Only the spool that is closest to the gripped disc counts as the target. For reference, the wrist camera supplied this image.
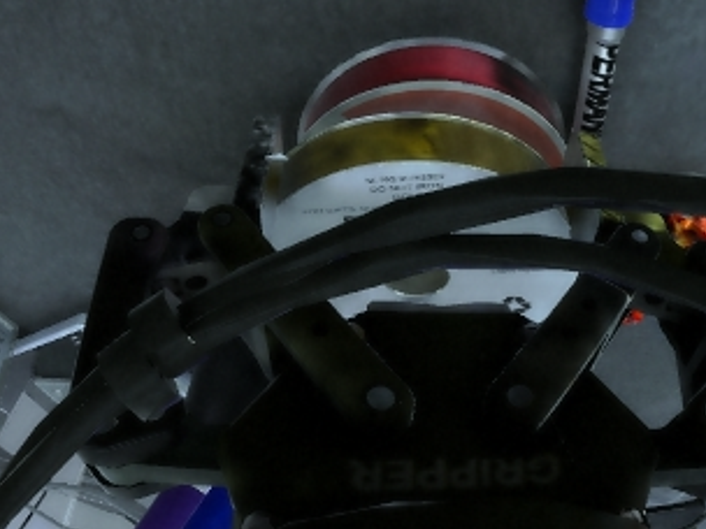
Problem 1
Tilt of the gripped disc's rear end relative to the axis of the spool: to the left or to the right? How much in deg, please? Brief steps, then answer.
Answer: Leading end at (413, 226)
20 mm back along its center line: (412, 276)
If it were straight, that would be at (411, 275)
The difference has a component of 1.1 px to the right
At about 3.29 px/mm, that's 1.1 / 3.29 = 0.3 mm
Its rear end leans asin(0.3 / 20) = 1° that way, so its leading end points to the left
Final answer: Right, 1 degree

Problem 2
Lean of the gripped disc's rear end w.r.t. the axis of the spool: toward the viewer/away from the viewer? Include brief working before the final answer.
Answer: If it were straight, the gripped disc would be seen about 48° from end-on
It's seen about 50° from end-on
Its rear end leans 50 - 48 = 2° away from the viewer, so its leading end points toward the viewer
Final answer: Away
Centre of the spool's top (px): (430, 201)
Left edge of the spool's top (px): (285, 196)
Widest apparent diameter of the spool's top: 289 px
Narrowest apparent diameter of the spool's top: 203 px
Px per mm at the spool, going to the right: 2.9
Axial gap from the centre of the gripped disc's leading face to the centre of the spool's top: 13.2 mm
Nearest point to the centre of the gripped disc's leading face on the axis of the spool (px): (430, 229)
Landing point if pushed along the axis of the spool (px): (414, 198)
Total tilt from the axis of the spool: 2 degrees
